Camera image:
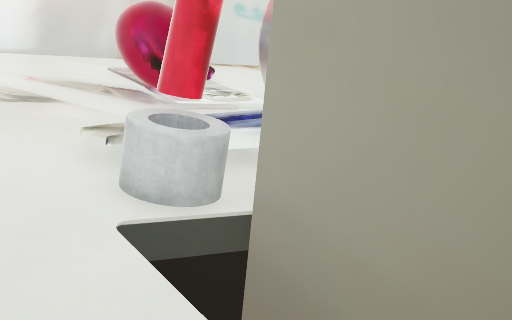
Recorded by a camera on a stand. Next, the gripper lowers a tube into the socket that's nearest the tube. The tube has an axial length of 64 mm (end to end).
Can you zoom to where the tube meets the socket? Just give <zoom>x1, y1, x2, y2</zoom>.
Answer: <zoom>40, 0, 260, 220</zoom>
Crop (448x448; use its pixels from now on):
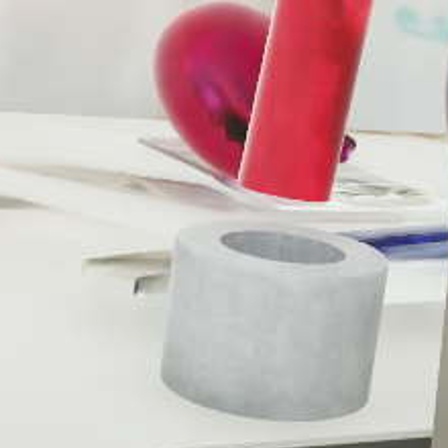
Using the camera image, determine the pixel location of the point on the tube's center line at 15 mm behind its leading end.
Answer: x=309, y=94
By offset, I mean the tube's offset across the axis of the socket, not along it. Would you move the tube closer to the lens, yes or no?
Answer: Yes
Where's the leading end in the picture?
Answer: x=282, y=195
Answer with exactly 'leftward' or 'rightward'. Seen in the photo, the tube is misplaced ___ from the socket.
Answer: leftward
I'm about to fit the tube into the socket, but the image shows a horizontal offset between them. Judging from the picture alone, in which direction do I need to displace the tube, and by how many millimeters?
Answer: Right, 1 mm.
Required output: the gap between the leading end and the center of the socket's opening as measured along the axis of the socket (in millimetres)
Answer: 7 mm
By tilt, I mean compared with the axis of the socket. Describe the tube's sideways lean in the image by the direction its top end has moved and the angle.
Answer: Right, 7°
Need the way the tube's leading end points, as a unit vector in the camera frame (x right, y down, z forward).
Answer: [-0.27, 0.94, 0.19]
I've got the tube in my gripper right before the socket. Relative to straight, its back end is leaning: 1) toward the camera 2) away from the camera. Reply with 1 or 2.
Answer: 2
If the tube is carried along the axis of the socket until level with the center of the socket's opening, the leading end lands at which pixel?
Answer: x=276, y=241
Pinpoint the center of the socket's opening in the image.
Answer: x=283, y=247
